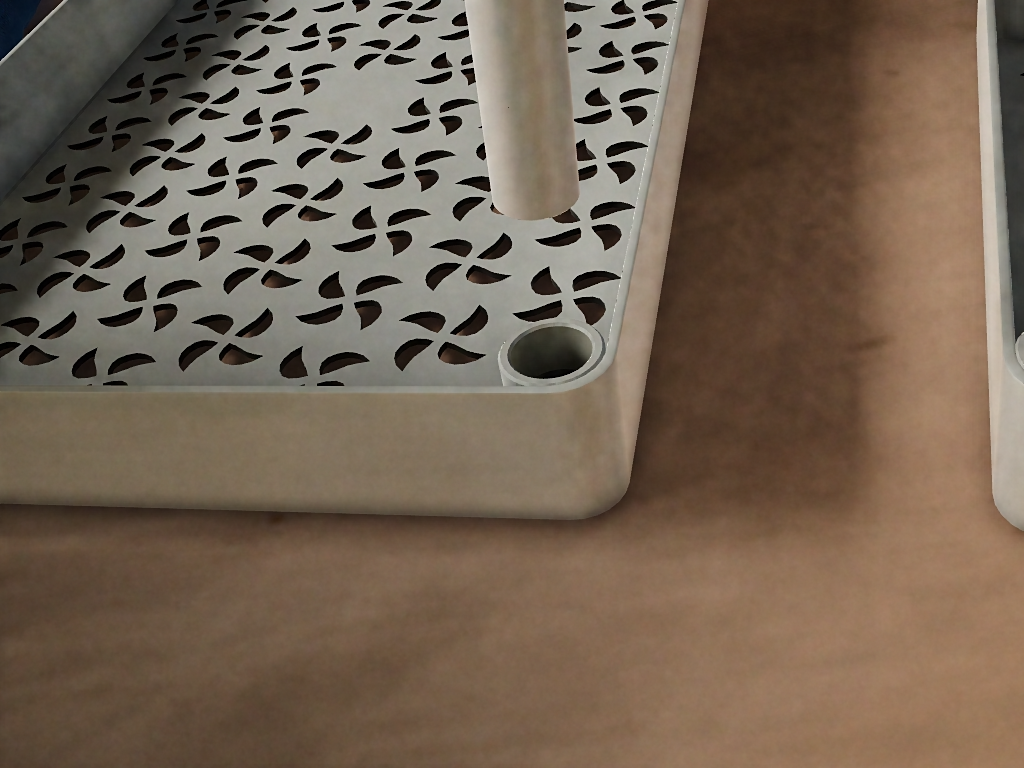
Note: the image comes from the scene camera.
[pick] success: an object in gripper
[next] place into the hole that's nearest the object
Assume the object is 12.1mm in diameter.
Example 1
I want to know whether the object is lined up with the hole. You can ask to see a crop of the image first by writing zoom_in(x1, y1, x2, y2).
zoom_in(330, 30, 830, 530)
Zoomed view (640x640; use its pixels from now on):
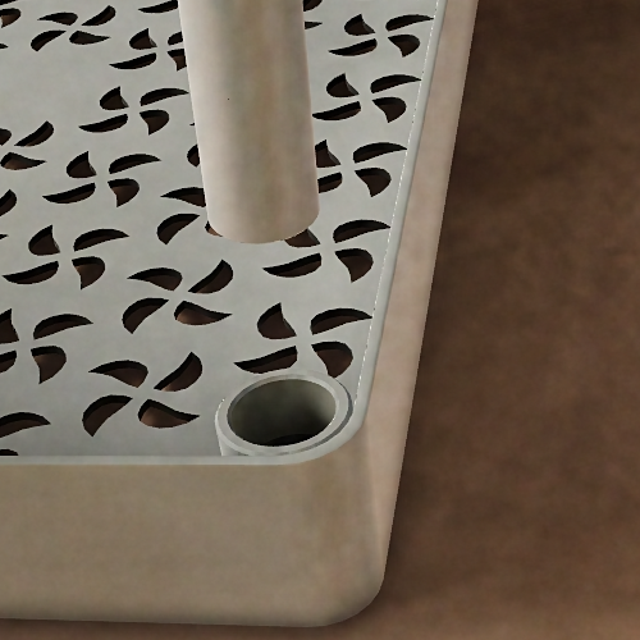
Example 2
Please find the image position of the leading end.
[264, 213]
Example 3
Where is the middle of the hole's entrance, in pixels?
[282, 409]
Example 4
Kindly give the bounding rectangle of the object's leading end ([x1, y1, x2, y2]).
[208, 182, 319, 245]
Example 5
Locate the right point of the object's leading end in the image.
[319, 205]
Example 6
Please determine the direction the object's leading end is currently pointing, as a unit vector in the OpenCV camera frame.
[0.11, 0.74, 0.66]
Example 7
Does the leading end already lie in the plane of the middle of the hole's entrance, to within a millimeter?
No
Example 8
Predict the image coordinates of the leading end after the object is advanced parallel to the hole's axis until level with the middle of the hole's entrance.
[294, 387]
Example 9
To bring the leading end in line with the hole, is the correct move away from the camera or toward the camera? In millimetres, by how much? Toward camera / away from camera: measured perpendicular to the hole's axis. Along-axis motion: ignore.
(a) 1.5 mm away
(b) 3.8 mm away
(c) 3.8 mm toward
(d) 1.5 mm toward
c
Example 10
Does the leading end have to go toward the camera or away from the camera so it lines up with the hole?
Toward
